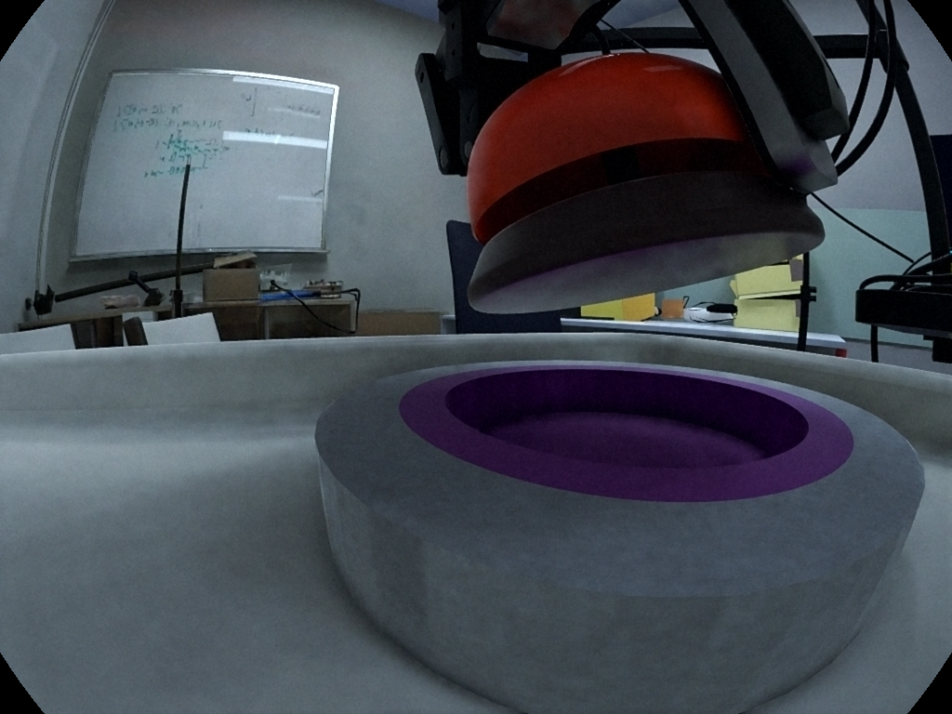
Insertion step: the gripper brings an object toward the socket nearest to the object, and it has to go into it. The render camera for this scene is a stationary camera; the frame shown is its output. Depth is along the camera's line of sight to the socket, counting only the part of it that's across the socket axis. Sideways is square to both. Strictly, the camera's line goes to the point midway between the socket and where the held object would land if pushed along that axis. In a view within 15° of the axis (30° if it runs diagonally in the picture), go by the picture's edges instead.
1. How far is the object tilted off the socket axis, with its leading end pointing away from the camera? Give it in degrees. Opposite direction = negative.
-2
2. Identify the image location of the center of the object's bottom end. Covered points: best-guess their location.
[648, 283]
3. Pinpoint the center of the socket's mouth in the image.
[626, 397]
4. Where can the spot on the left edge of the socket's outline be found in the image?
[460, 382]
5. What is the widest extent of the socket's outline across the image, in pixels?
365 px
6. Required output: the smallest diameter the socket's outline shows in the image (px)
95 px
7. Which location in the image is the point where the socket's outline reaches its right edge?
[794, 407]
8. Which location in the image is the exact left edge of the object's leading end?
[482, 315]
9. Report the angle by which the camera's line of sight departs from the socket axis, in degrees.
78°
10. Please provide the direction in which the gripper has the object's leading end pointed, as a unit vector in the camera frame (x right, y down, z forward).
[0.16, 0.99, 0.01]
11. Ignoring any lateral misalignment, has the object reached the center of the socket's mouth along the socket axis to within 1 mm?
no
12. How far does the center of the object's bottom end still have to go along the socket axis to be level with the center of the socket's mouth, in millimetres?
22.7 mm
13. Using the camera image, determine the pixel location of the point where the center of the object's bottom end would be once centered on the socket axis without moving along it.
[631, 283]
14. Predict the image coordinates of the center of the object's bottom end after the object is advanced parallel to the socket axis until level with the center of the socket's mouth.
[642, 398]
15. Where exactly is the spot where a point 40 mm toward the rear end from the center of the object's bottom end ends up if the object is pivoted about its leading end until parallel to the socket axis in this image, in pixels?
[636, 101]
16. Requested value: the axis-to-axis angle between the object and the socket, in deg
12°
